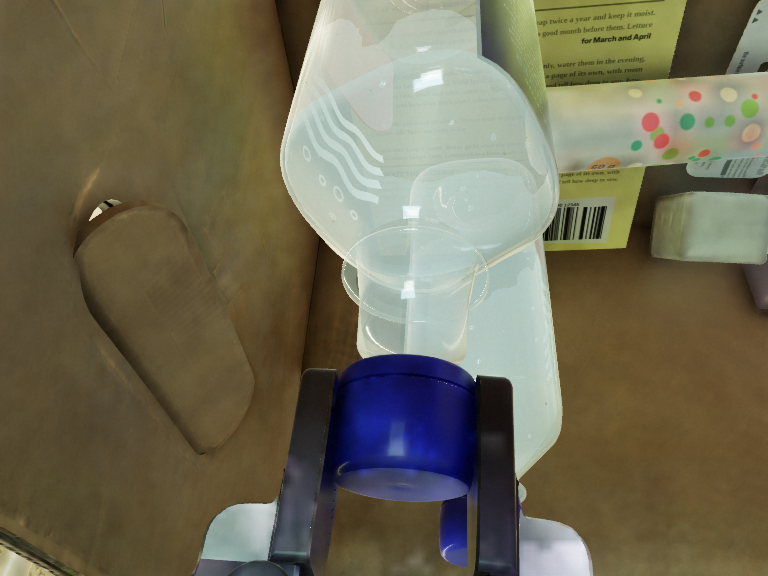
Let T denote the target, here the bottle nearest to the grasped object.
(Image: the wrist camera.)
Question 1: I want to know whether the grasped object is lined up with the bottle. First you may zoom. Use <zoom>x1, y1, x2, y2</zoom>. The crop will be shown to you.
<zoom>280, 250, 580, 550</zoom>
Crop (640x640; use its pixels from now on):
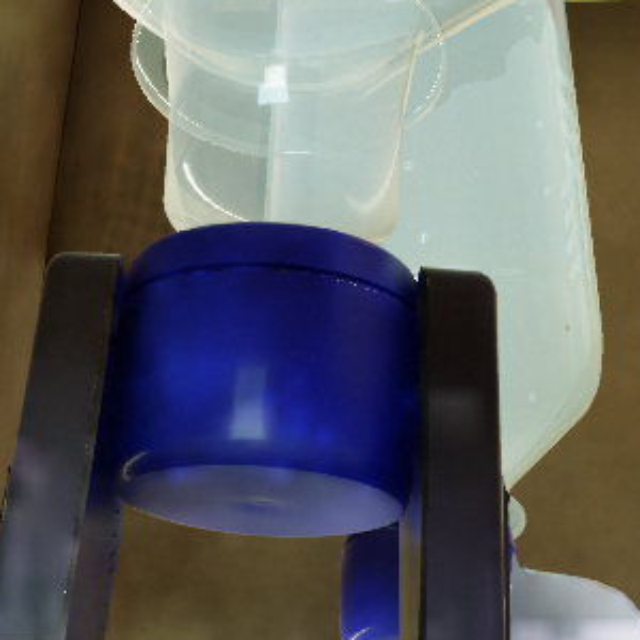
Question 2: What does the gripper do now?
Swing the grasped object's tail end 8° toward the viewer, pivoting on its leading end. Shift the grasped object 5.9 mm toward the viewer. Then slide it straight on.
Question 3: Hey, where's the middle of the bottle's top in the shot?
[280, 211]
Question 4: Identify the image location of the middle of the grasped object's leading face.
[272, 279]
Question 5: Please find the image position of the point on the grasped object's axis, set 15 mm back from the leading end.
[264, 430]
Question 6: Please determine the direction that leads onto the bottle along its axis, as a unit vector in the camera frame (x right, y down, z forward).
[0.07, -0.78, 0.63]
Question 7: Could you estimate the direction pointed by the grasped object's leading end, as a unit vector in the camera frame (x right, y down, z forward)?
[0.07, -0.86, 0.51]
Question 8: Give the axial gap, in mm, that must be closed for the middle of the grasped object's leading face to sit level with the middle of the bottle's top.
4.1 mm
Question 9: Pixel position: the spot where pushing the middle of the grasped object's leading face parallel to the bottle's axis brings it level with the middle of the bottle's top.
[274, 244]
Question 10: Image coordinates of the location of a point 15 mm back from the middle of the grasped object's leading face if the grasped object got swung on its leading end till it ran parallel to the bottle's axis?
[264, 422]
